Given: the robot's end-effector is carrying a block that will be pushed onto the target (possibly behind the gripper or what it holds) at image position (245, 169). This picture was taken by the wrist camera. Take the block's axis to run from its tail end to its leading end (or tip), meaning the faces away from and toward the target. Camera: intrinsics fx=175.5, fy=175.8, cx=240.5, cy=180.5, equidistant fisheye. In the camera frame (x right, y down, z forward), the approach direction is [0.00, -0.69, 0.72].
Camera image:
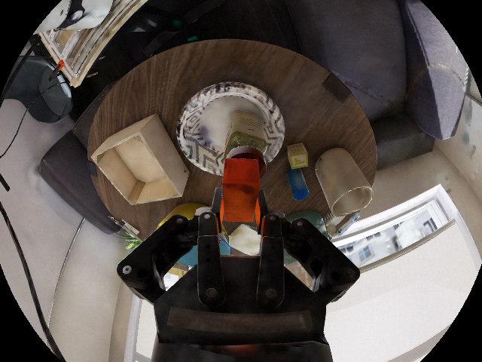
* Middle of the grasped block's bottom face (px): x=240, y=180
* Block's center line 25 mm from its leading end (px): x=239, y=202
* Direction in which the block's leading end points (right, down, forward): [0.01, -0.75, 0.66]
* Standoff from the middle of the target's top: 17 mm
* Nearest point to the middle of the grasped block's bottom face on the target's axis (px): x=245, y=180
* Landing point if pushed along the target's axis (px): x=240, y=169
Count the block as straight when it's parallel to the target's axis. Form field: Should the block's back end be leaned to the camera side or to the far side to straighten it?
The back end should be leaned 5° to the camera side.
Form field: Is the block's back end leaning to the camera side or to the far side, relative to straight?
The back end leans 5° to the far side.
